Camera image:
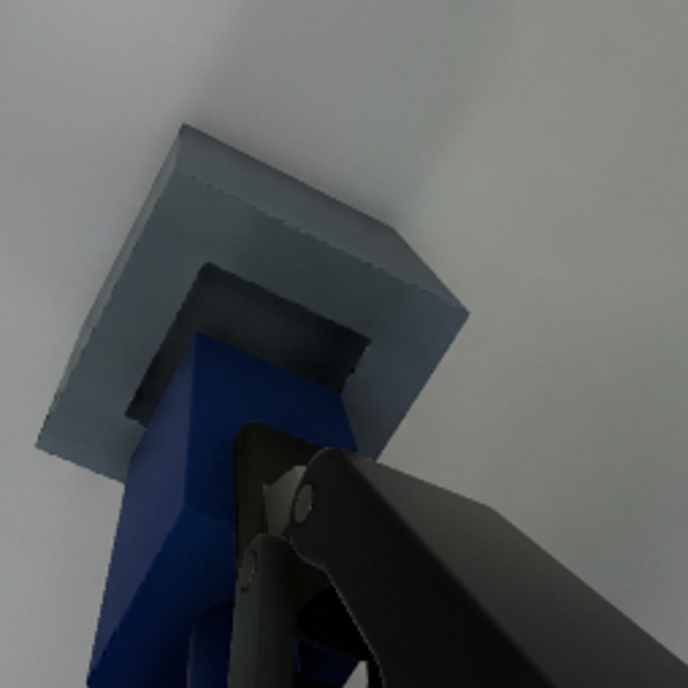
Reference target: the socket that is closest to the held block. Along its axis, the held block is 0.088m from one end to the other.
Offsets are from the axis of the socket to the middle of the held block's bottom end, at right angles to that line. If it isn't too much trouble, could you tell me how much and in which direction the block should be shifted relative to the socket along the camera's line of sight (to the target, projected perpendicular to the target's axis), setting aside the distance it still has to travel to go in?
14.2 mm toward the camera

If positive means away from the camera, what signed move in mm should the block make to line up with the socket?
-14.2 mm

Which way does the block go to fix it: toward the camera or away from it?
Toward the camera, 14.2 mm.

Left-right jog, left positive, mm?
-4.7 mm

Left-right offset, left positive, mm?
4.7 mm
